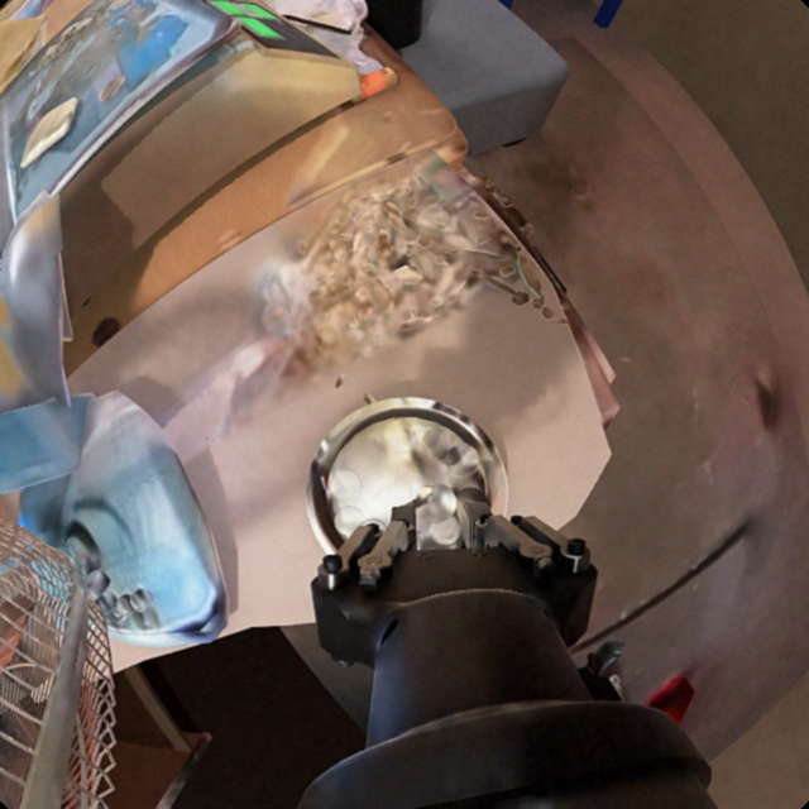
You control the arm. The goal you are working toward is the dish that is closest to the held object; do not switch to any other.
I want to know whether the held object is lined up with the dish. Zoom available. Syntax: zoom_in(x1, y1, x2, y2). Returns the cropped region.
zoom_in(200, 230, 630, 660)
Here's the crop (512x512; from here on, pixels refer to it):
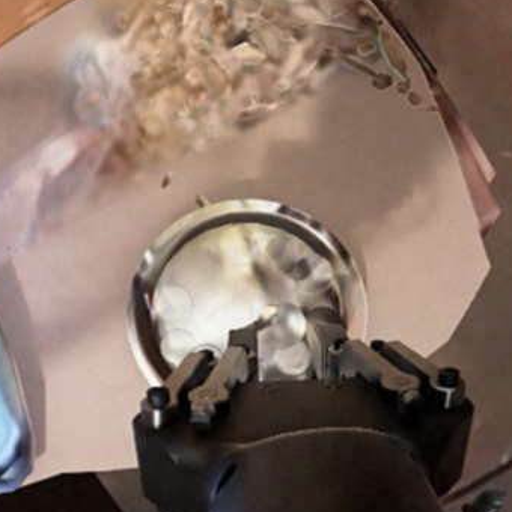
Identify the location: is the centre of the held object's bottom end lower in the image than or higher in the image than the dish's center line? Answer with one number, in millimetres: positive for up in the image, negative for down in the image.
+11.3
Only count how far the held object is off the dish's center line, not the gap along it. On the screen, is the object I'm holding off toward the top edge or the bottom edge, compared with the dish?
top
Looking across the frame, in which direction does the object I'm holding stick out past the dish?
To the right.
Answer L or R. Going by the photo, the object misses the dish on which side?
R
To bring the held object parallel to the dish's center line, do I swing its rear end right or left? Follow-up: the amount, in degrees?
Can't tell exactly from this view: probably between 7° left and 27° right. A closer look or another angle would help.
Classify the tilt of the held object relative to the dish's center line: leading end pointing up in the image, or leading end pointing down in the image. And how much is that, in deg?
Unclear from this view: probably between 31° up and 3° down. I'd look again from closer, or from another side.
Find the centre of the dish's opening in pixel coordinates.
[247, 322]
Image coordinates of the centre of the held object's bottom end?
[280, 325]
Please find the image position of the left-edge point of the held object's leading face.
[255, 325]
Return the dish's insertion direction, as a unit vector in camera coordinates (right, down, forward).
[0.00, -0.01, 1.00]
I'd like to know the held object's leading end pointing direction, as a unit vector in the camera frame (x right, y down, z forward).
[0.00, -0.06, 1.00]
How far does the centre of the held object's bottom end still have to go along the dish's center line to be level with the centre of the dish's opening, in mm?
Hard to tell from nearly end-on: probably 34 to 63 mm. A look from the side would settle it.
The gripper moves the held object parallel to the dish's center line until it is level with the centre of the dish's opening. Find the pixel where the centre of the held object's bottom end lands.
[274, 304]
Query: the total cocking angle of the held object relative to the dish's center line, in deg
3
